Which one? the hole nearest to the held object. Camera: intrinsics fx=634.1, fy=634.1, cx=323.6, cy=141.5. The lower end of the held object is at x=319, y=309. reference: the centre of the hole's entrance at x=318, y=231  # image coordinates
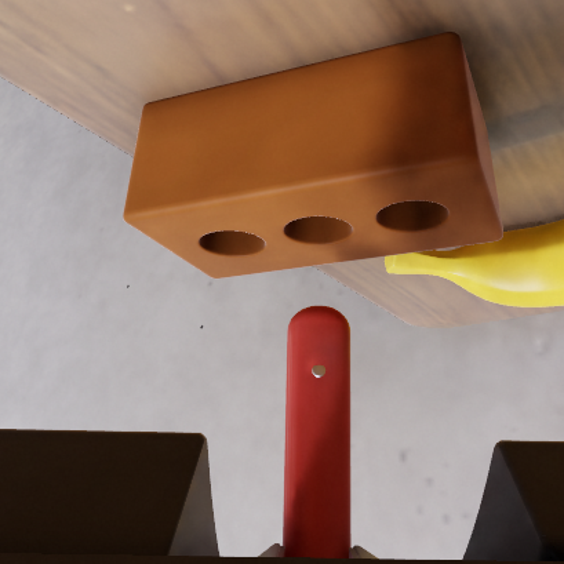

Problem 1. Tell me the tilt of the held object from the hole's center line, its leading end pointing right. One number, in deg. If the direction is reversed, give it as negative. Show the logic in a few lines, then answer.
Leading end at x=319, y=309
30 mm back along its center line: x=317, y=428
If it were straight, that would be at x=320, y=430
The difference has a component of 2.4 px left
At about 4.09 px/mm, that's 2.4 / 4.09 = 0.6 mm
Its back end leans asin(0.6 / 30) = 1° that way, so its leading end points right
Answer: 1

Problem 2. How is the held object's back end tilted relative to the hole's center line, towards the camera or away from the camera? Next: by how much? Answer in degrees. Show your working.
If it were straight, the held object would be seen about 73° from end-on
It's seen about 67° from end-on
Its back end leans 73 - 67 = 6° towards the camera, so its leading end points away from the camera
Answer: 6° towards

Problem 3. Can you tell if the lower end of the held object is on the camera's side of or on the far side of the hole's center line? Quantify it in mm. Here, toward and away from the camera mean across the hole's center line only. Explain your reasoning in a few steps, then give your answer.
Leading end at x=319, y=309, hole at x=318, y=231
Gap along the axis ≈ 23.1 mm
Pushed straight in, it lands at x=318, y=231
Its miss has a component of 0.0 px away from the camera
Scale that way ≈ 1.39 px/mm
Offset = 0.0 / 1.39 = 0.0 mm
Answer: 0.0 mm

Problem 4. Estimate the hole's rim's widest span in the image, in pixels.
69

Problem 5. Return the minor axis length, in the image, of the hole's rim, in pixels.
28

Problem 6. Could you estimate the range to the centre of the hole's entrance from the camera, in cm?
18.6 cm

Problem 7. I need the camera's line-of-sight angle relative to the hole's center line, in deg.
66

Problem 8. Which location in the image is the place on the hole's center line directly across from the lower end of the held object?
x=319, y=309
